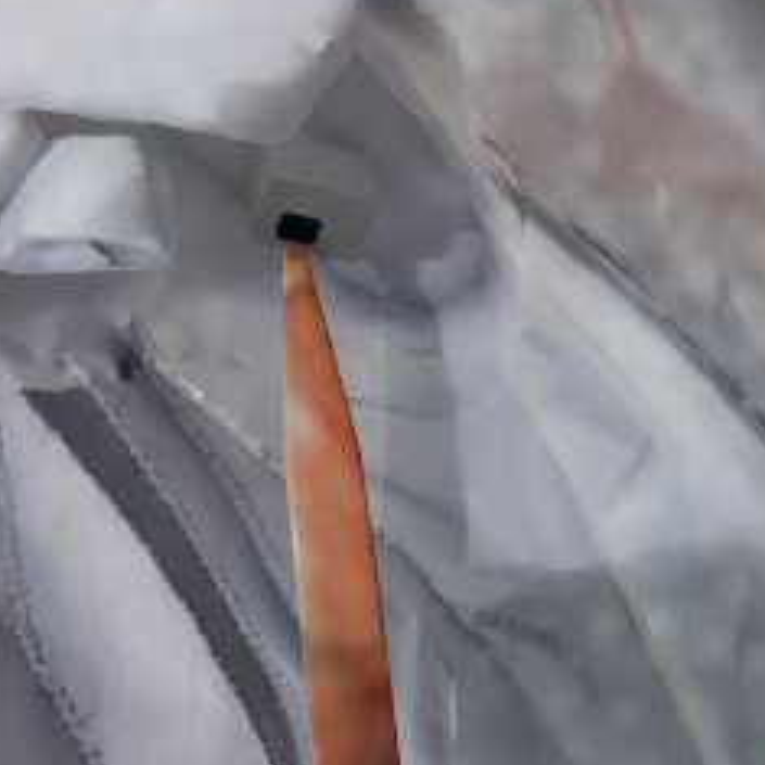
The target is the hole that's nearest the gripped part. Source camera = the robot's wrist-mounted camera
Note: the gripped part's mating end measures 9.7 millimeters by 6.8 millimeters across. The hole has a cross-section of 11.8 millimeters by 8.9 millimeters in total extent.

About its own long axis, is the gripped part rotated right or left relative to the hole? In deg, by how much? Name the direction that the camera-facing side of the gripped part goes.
Can't tell exactly from this view: probably between 39° left and 11° left. I'd look again from closer, or from another side.
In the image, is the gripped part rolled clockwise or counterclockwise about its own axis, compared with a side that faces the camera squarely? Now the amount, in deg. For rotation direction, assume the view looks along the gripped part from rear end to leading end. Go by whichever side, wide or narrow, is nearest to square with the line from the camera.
Can't tell exactly from this view: somewhere between 10° clockwise and 19° counterclockwise. A closer look or another angle would help.
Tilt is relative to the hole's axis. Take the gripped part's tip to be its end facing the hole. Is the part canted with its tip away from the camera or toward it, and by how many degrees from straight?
Tip toward the camera, 7°
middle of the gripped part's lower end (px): (293, 252)
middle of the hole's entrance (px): (298, 229)
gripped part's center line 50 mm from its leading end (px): (309, 364)
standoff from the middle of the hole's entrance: 15.0 mm
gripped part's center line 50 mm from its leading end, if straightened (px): (306, 345)
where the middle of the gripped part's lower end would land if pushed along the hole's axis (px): (290, 229)
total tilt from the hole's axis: 7°
